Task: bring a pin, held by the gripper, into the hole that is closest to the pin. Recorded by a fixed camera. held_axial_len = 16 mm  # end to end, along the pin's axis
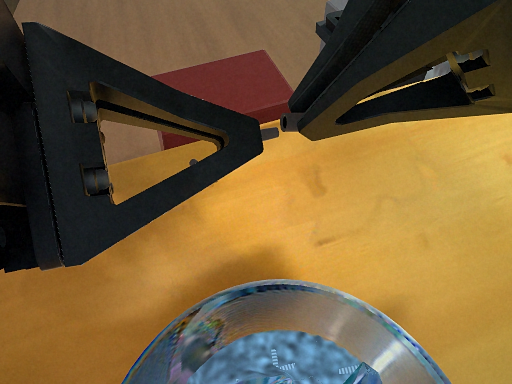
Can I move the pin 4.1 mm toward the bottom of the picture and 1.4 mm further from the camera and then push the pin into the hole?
No. That move goes the wrong way. Swing the pin's tail end 9° toward the top of the picture, pivoting on its leading end. Move the pin 4.1 mm toward the top of the picture and 1.4 mm further from the camera. Then slide it straight in.
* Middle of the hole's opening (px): [283, 122]
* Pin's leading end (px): [276, 132]
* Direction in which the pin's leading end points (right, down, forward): [0.92, -0.24, 0.31]
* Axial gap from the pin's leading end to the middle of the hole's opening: 3.8 mm
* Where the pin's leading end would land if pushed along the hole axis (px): [285, 131]
